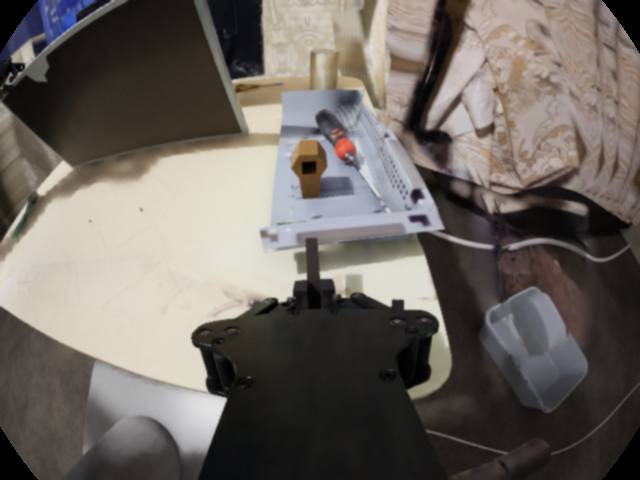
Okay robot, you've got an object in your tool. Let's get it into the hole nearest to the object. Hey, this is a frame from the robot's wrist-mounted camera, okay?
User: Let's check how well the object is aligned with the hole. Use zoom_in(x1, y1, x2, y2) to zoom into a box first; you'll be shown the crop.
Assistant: zoom_in(200, 110, 390, 300)
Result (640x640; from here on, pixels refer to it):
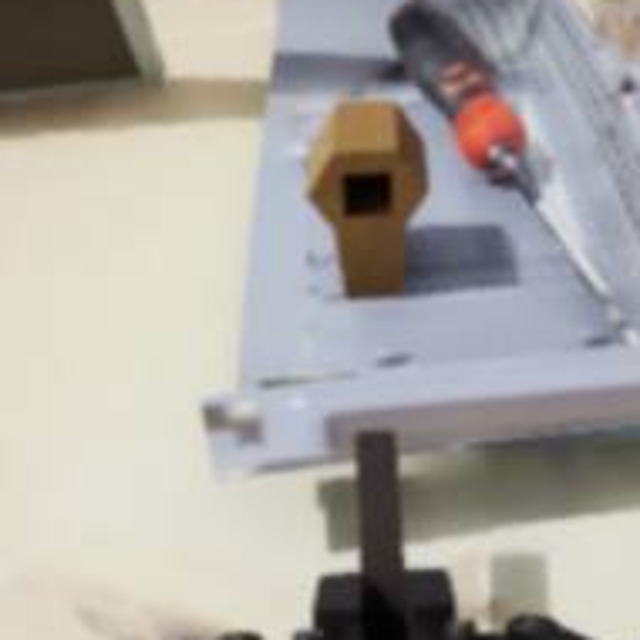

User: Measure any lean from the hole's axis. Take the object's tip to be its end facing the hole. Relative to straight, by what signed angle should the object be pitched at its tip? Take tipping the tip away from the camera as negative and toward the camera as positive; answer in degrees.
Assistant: -9°

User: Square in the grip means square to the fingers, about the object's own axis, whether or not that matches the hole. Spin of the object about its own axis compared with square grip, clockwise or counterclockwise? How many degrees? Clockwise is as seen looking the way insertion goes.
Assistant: Unclear from this view: probably between 7° clockwise and 23° counterclockwise. I'd look again from closer, or from another side.

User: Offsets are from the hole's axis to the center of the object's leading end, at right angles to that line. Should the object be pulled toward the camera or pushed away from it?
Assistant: pushed

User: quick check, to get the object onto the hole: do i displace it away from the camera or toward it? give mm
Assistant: away from the camera, 2 mm

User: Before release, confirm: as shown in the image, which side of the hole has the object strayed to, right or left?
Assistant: Right

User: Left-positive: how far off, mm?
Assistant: -2 mm

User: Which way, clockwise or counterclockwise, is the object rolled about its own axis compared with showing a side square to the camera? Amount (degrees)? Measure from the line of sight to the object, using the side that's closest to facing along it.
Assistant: Unclear from this view: somewhere between 20° clockwise and 10° counterclockwise. I'd look again from closer, or from another side.

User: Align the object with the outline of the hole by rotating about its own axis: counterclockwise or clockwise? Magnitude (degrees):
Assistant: Can't tell exactly from this view: somewhere between 6° clockwise and 24° counterclockwise. A closer look or another angle would help.
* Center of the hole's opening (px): (367, 195)
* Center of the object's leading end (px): (376, 441)
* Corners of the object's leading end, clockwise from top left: (354, 431), (394, 429), (396, 451), (358, 453)
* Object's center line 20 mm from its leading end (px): (379, 535)
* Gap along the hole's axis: 86 mm
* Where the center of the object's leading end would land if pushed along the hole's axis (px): (374, 189)
